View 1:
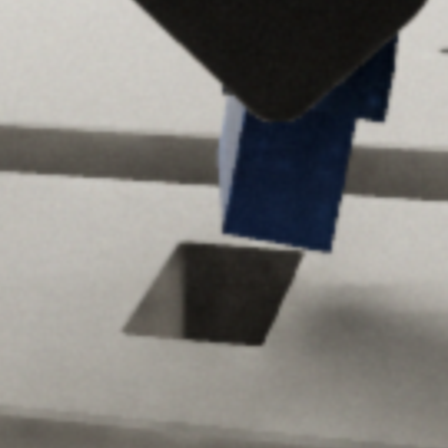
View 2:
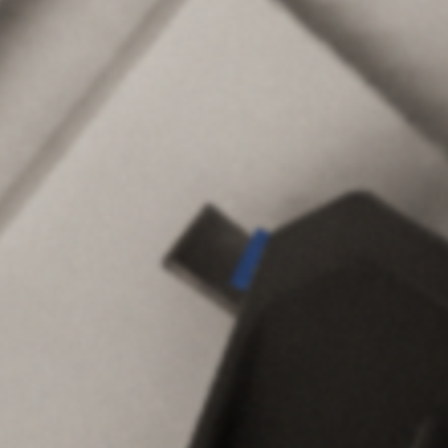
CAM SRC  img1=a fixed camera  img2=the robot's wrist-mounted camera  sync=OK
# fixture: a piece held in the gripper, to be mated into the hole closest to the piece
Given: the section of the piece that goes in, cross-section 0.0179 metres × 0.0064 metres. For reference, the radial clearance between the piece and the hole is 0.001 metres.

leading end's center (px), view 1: [270, 199]
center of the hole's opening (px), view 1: [218, 288]
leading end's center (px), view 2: [309, 285]
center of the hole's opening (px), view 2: [251, 281]
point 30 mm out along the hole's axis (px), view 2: [378, 397]
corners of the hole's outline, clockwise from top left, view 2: [207, 200], [337, 297], [292, 356], [159, 264]
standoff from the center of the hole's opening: 6.7 mm
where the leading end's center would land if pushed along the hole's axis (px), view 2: [284, 265]
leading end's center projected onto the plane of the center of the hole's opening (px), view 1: [270, 303]
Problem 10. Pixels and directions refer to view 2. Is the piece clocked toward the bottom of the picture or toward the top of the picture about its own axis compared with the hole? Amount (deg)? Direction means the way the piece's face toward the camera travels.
down, 10 degrees
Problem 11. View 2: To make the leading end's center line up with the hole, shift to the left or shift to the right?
left
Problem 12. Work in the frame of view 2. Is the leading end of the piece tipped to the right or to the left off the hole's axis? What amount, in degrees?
left, 6 degrees
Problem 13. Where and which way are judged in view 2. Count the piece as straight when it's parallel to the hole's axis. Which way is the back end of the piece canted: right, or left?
It's canted right.
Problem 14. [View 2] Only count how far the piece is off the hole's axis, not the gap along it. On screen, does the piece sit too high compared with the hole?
Yes
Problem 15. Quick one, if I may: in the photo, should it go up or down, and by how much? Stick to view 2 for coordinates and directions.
Down, 1.4 mm
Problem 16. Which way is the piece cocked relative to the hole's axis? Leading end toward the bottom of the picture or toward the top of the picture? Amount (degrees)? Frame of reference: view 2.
down, 7 degrees
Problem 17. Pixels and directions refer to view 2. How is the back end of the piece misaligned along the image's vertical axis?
Tilted up
